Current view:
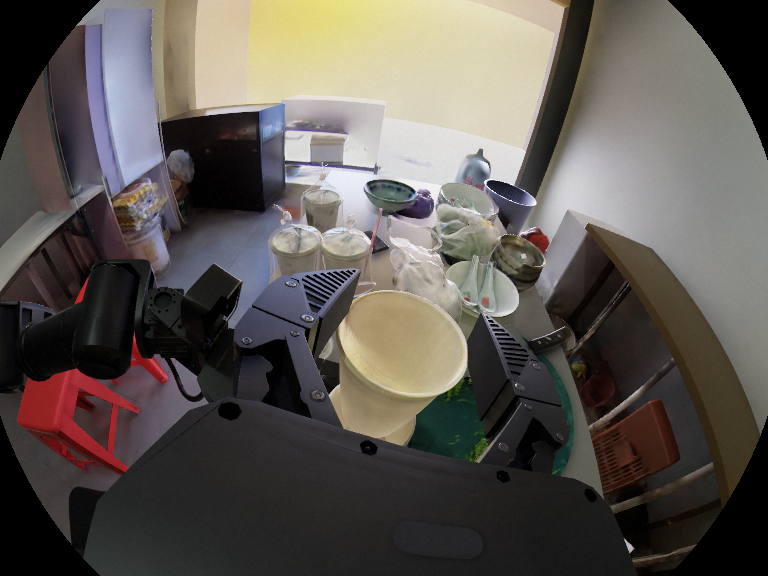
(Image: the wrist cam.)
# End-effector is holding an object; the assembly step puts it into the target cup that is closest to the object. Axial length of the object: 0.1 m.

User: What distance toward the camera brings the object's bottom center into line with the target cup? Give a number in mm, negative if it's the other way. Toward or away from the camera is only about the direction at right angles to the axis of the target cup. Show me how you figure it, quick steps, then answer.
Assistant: Bottom at [372, 409], target cup at [369, 415]
Gap along the axis ≈ 3.9 mm
Pushed straight in, it lands at [372, 411]
Its miss has a component of 4.3 px away from the camera
Scale that way ≈ 1.06 px/mm
Offset = 4.3 / 1.06 = 4.1 mm
Answer: 4.1
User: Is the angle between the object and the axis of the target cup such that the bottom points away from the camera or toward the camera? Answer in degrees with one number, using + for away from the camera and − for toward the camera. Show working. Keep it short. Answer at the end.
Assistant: Bottom at [372, 409]
50 mm back along its center line: [386, 380]
If it were straight, that would be at [379, 384]
The difference has a component of 5.5 px away from the camera
At about 1.25 px/mm, that's 5.5 / 1.25 = 4.4 mm
Its top leans asin(4.4 / 50) = 5° that way, so its bottom points toward the camera
Answer: -5
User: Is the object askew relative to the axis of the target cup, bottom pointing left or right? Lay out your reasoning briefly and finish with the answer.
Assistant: Bottom at [372, 409]
50 mm back along its center line: [386, 380]
If it were straight, that would be at [379, 384]
The difference has a component of 5.1 px right
At about 1.44 px/mm, that's 5.1 / 1.44 = 3.5 mm
Its top leans asin(3.5 / 50) = 4° that way, so its bottom points left
Answer: Left
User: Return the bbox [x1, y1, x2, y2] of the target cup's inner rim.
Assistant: [325, 377, 413, 457]
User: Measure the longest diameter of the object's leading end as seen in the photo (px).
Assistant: 62
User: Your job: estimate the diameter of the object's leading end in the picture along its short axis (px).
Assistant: 53
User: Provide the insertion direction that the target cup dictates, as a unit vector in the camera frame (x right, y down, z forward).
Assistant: [-0.13, 0.72, 0.68]
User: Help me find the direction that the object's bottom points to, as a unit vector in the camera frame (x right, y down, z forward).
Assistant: [-0.22, 0.76, 0.62]
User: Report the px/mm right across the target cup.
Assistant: 1.2
